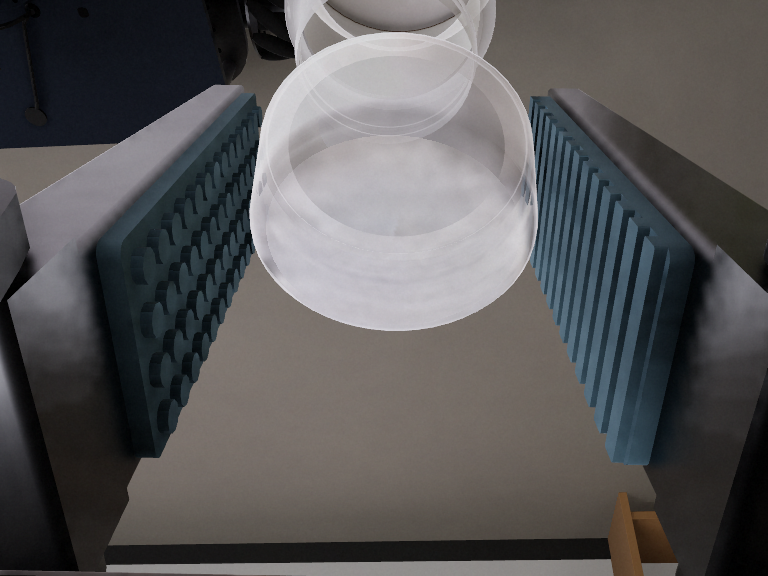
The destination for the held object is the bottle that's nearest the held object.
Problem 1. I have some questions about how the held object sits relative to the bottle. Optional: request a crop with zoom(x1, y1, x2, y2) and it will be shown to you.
zoom(210, 0, 590, 380)
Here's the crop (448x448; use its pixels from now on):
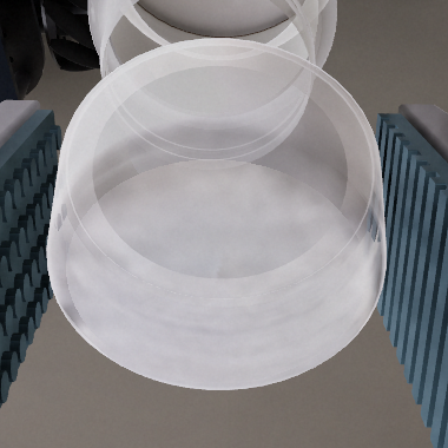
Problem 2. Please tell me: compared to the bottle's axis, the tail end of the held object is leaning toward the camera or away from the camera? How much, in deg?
Toward, 1°
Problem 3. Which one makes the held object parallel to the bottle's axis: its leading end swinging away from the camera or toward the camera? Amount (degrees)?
Toward, 1°
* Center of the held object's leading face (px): (219, 184)
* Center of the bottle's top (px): (207, 73)
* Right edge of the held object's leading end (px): (376, 193)
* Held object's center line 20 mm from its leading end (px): (215, 284)
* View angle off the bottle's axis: 30°
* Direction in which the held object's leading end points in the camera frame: [0.04, -0.72, 0.69]
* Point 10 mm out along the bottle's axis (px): (204, 108)
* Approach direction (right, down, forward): [0.04, -0.74, 0.68]
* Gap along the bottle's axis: 27 mm
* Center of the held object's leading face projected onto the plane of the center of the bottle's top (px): (224, 77)
